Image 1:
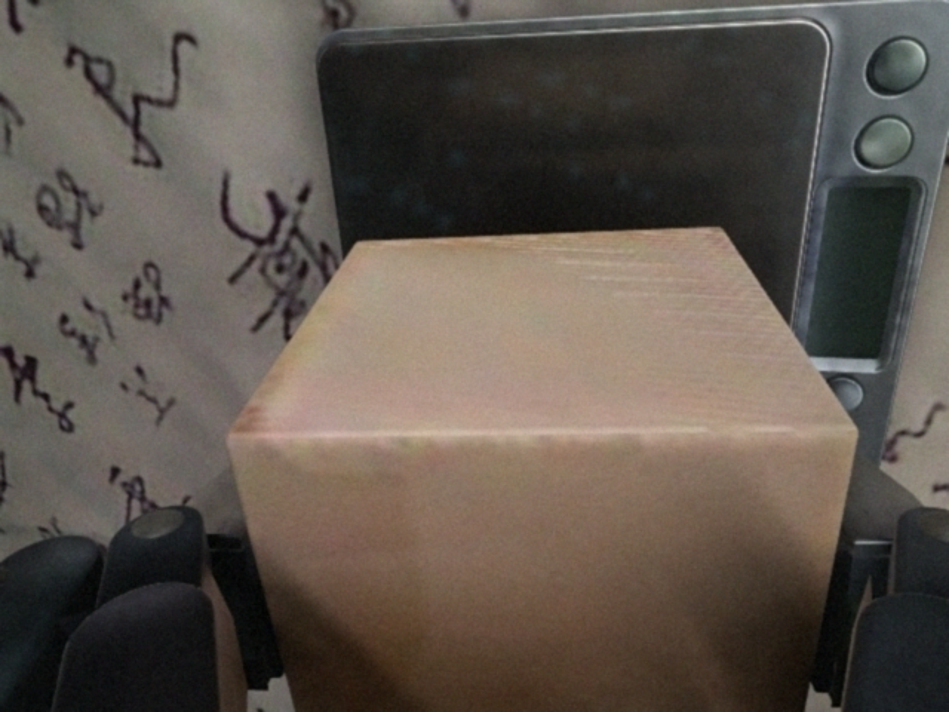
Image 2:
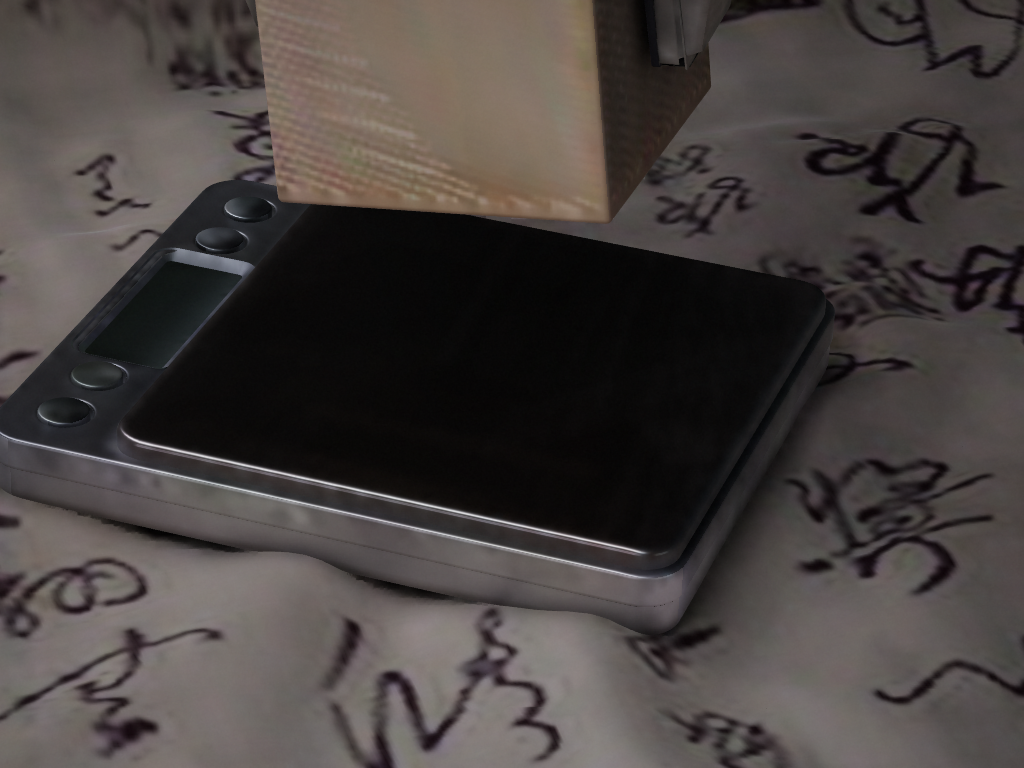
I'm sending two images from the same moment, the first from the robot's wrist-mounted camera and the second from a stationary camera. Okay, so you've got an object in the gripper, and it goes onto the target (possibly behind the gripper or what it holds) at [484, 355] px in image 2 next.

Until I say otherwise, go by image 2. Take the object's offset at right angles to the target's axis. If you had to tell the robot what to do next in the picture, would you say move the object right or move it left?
I'd say move it left.
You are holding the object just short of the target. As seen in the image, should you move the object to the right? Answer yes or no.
No
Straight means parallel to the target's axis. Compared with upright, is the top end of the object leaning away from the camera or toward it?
away
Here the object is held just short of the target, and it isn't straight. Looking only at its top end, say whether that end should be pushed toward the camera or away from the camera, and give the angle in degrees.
Toward the camera, 3°
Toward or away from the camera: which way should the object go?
Toward the camera
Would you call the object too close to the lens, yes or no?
No
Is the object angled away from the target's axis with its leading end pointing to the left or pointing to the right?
Right
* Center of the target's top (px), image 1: (556, 278)
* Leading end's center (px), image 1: (539, 390)
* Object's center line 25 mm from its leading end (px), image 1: (538, 473)
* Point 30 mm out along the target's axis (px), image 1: (536, 335)
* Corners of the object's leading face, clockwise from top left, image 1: (354, 239), (723, 224), (698, 520), (395, 520)
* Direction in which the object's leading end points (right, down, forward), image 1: [0.08, -0.46, 0.88]
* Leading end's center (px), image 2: (499, 145)
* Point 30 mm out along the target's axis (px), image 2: (492, 204)
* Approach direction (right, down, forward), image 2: [-0.05, 0.87, 0.50]
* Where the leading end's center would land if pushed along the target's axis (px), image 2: (490, 335)
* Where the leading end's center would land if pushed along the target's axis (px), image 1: (564, 309)
